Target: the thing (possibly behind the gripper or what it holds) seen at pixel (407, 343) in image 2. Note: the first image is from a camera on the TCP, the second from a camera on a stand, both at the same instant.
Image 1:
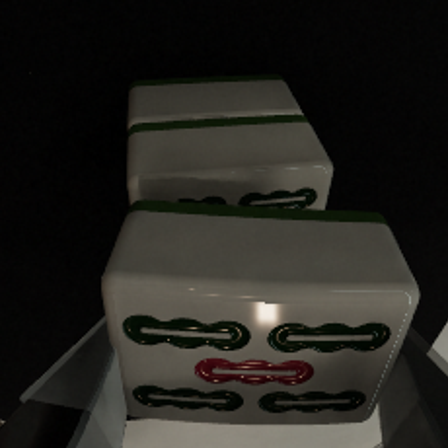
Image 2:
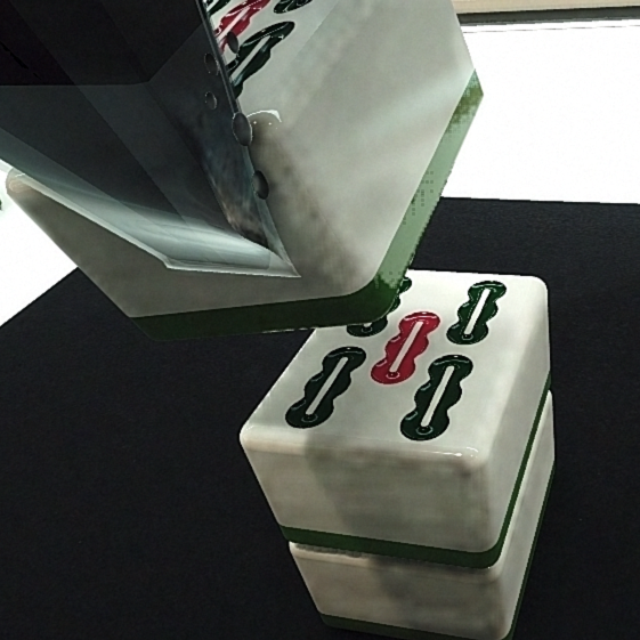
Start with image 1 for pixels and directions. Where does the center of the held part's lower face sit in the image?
(252,280)
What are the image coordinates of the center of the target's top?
(233,230)
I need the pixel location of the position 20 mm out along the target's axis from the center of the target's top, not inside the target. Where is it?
(252,302)
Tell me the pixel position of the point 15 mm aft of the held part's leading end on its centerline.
(255,340)
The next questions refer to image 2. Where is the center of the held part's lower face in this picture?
(330,211)
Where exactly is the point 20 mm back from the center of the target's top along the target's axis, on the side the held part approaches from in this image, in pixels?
(379,210)
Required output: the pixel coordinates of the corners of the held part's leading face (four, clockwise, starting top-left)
(292,135), (491,93), (388,327), (145,347)
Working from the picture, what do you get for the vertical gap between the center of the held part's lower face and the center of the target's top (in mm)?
19.7
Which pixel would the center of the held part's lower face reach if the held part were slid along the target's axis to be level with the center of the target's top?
(364,340)
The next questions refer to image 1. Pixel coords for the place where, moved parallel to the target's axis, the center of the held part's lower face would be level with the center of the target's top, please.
(233,208)
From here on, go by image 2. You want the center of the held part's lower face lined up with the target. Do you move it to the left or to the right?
right
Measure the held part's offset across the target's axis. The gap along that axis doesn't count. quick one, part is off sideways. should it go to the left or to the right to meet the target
to the right
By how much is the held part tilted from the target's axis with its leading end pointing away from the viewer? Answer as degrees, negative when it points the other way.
+4
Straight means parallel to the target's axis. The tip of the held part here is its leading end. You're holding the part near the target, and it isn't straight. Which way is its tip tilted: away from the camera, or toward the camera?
away
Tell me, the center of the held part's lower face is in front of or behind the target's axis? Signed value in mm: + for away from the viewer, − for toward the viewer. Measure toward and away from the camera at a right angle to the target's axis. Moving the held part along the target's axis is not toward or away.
+2.9
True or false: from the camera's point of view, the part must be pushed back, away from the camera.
False
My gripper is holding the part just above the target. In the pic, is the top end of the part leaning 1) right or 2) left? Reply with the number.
2
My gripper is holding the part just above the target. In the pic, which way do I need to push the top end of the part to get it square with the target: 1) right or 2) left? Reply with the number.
1
